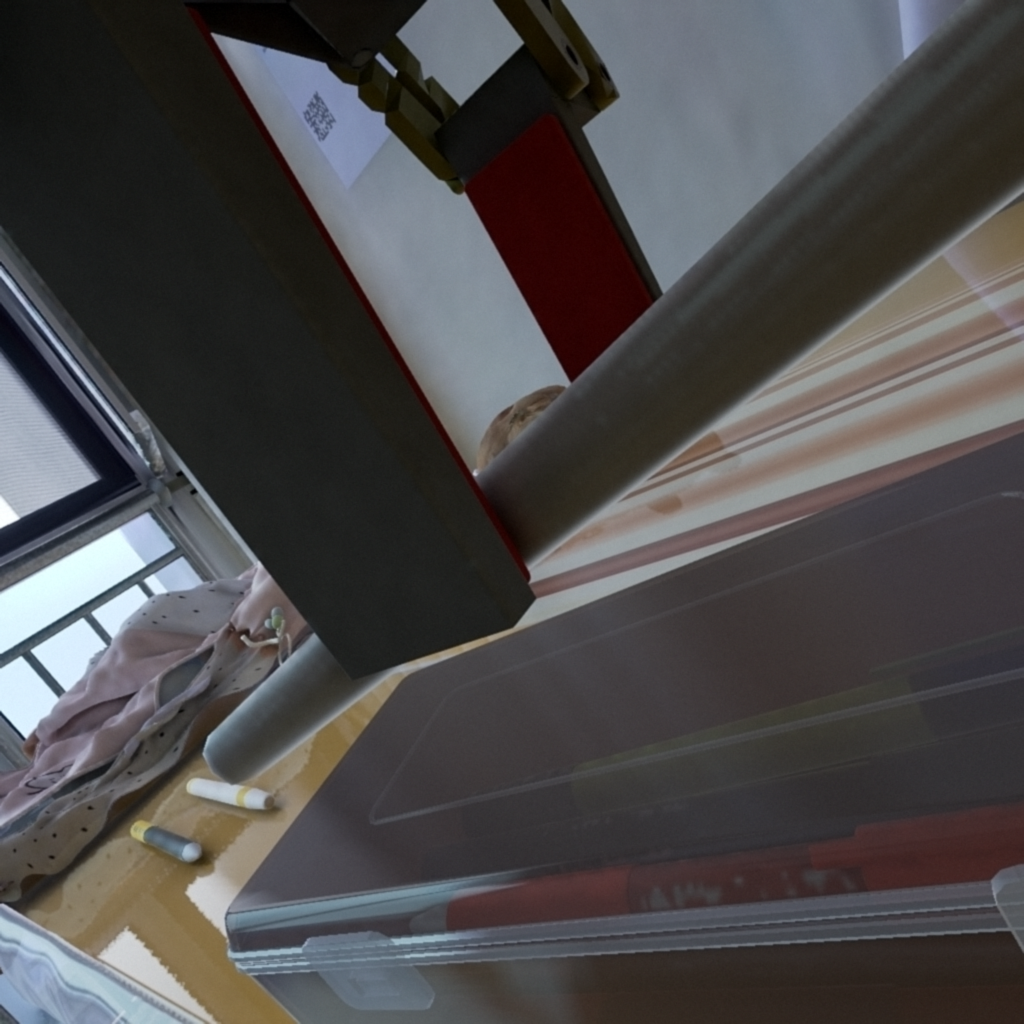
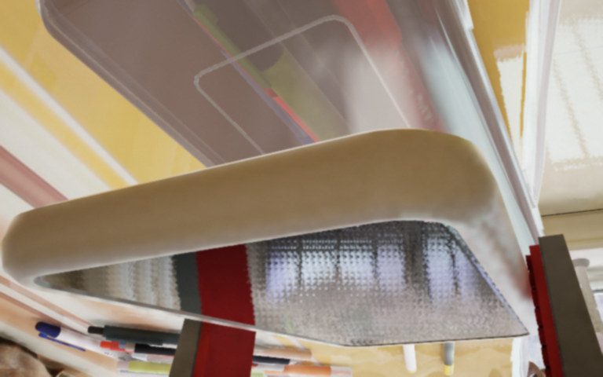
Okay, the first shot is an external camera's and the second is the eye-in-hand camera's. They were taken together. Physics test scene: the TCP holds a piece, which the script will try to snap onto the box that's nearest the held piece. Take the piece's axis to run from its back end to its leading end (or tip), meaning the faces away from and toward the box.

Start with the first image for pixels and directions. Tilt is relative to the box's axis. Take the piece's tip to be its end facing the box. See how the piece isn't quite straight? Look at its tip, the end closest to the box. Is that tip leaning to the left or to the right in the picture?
Right

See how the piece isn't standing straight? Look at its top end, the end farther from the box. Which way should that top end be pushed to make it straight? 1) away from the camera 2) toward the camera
2

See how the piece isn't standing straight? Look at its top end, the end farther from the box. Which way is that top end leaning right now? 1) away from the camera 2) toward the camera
1

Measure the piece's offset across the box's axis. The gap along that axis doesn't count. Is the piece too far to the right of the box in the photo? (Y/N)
Y

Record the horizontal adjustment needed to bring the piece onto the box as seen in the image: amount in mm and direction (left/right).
8.7 mm left

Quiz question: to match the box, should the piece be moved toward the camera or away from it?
Away from it

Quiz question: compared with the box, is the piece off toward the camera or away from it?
Toward it
